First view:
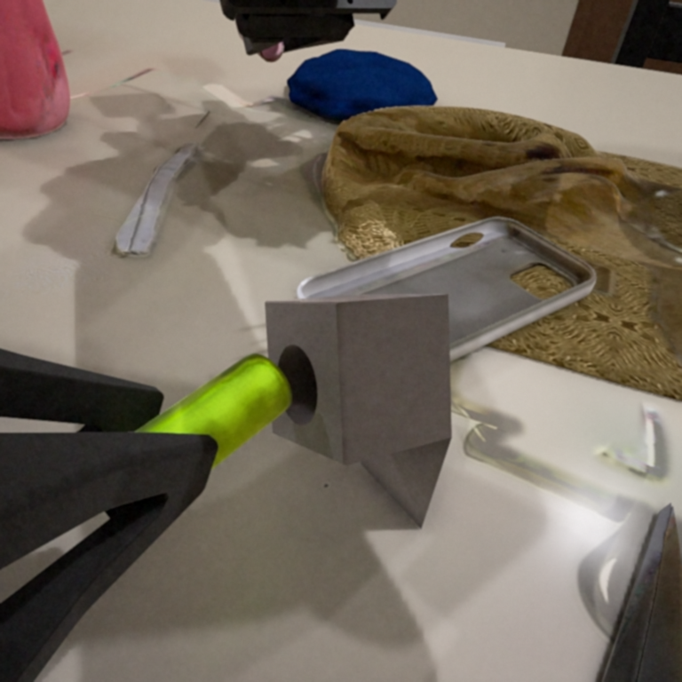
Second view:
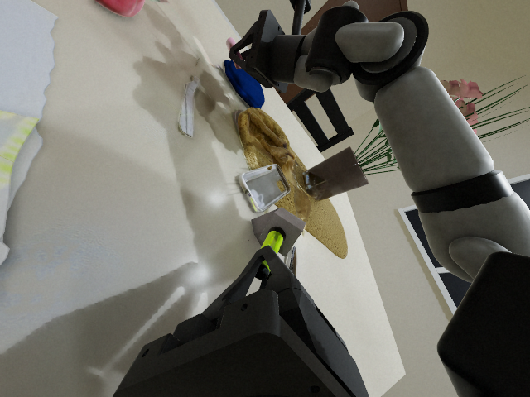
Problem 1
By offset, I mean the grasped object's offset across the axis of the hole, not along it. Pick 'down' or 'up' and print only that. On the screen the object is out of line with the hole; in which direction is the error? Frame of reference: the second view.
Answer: up

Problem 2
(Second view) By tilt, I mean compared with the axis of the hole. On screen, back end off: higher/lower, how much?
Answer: Lower, 25°

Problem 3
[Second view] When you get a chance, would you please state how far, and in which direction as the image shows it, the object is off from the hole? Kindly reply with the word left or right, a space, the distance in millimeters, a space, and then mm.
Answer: right 1.4 mm

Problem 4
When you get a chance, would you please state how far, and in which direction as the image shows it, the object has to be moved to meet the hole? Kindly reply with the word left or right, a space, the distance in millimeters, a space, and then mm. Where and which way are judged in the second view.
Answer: left 1.4 mm

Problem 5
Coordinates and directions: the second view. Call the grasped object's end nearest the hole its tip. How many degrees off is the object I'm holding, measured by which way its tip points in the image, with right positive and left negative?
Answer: 5°
